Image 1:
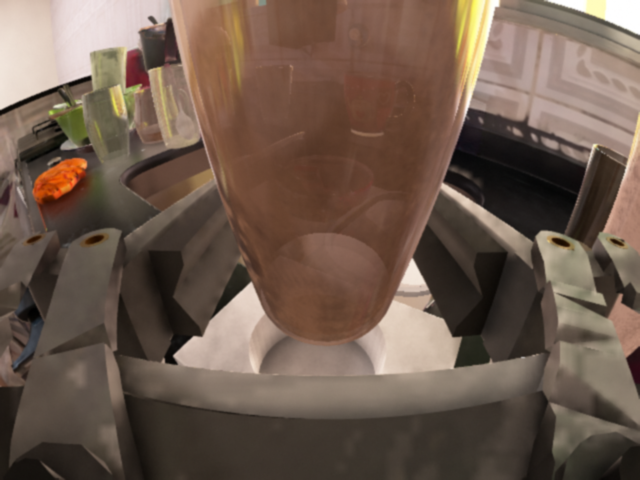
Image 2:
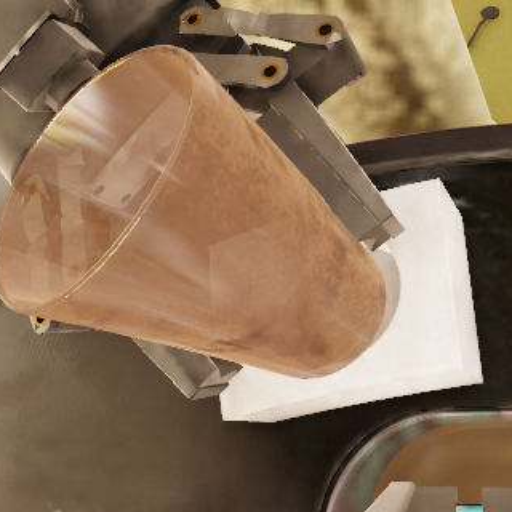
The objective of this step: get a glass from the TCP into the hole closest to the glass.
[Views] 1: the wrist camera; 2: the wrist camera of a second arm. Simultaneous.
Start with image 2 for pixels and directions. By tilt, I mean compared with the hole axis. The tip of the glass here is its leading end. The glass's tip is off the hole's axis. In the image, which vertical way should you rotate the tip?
Up
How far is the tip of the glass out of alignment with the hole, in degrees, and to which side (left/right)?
5 degrees, right
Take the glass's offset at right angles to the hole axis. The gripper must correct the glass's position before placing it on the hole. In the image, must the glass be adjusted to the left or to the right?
To the left
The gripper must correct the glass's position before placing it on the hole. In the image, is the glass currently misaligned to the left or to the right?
To the right
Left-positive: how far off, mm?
-6 mm
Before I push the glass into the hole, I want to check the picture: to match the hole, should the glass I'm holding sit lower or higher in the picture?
higher
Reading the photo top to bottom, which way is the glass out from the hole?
Toward the bottom
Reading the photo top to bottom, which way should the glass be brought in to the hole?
Toward the top
